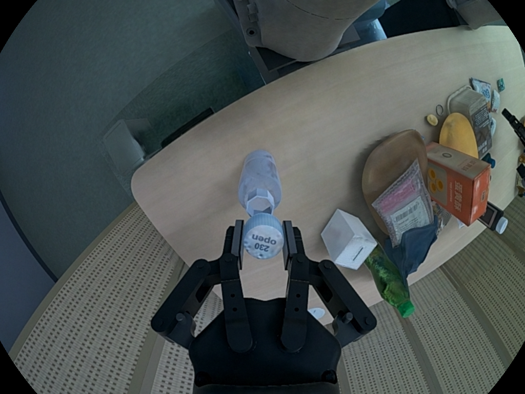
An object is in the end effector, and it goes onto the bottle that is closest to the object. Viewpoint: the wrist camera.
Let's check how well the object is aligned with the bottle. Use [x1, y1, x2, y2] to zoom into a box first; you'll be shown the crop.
[200, 150, 300, 250]
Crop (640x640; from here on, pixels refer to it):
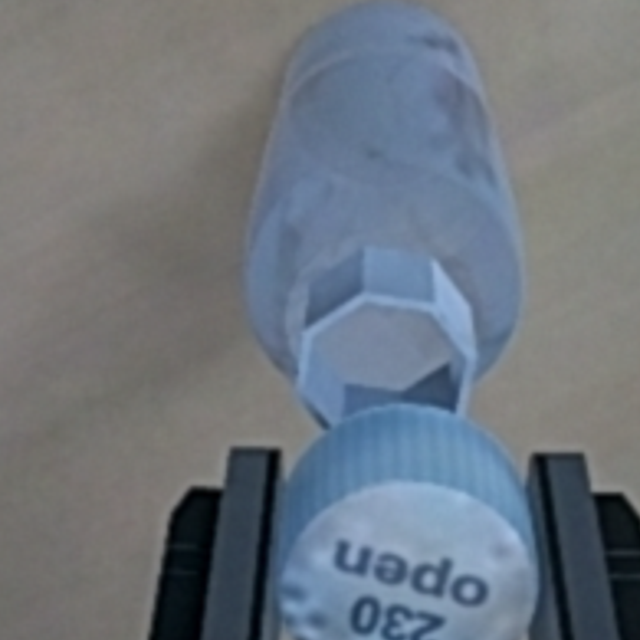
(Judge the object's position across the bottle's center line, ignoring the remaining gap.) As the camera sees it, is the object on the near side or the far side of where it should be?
the far side
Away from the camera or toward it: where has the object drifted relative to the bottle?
Away from it
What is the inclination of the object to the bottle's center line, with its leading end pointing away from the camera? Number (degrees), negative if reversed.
+7
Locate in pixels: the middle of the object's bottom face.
(404, 515)
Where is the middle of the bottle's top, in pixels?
(384, 376)
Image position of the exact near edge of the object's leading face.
(402, 401)
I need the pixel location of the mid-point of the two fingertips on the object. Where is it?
(405, 530)
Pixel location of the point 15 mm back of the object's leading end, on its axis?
(406, 568)
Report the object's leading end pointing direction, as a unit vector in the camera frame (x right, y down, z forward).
[-0.02, -0.30, 0.95]
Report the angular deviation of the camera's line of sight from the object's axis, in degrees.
27
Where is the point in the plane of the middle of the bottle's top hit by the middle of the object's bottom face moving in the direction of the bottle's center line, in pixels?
(401, 419)
